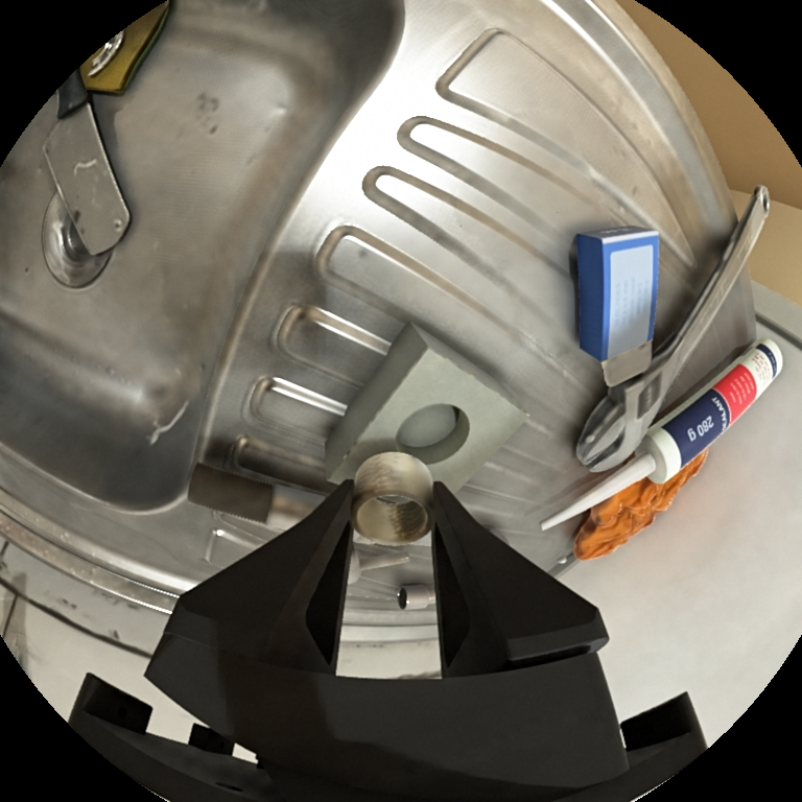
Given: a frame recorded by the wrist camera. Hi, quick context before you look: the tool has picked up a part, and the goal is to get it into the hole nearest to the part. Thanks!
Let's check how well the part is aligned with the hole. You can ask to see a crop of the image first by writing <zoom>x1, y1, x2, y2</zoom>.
<zoom>230, 280, 540, 590</zoom>
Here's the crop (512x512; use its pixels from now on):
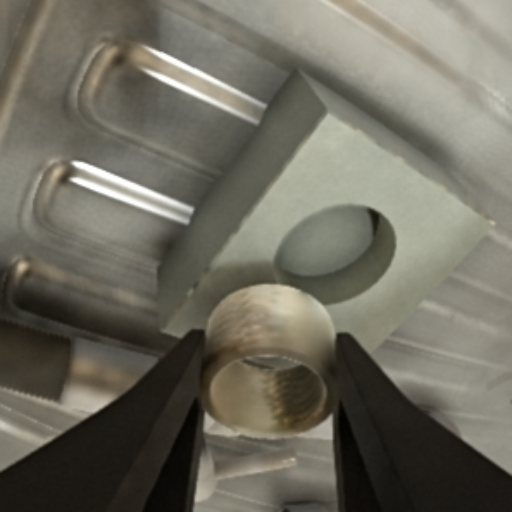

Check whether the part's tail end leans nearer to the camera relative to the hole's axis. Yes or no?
yes

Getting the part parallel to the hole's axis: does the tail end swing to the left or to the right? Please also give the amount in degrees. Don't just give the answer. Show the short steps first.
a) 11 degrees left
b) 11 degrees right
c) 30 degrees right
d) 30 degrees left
Leading end at (270, 333)
20 mm back along its center line: (268, 397)
If it were straight, that would be at (289, 401)
The difference has a component of 17.8 px to the left
At about 4.82 px/mm, that's 17.8 / 4.82 = 3.7 mm
Its tail end leans asin(3.7 / 20) = 11° that way, so its leading end points to the right
Final answer: b

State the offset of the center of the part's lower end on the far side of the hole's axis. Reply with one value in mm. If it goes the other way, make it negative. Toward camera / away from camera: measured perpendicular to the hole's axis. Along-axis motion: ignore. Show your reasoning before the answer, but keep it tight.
Leading end at (270, 333), hole at (336, 258)
Gap along the axis ≈ 11.4 mm
Pushed straight in, it lands at (261, 300)
Its miss has a component of 13.9 px further from the camera
Scale that way ≈ 2.93 px/mm
Offset = 13.9 / 2.93 = 4.7 mm
Final answer: 4.7
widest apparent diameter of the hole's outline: 128 px
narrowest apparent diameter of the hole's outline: 93 px
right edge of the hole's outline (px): (395, 235)
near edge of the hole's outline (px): (322, 208)
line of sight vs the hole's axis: 43 degrees
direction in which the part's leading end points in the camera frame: [0.01, -0.46, 0.89]
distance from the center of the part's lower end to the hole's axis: 21.3 mm
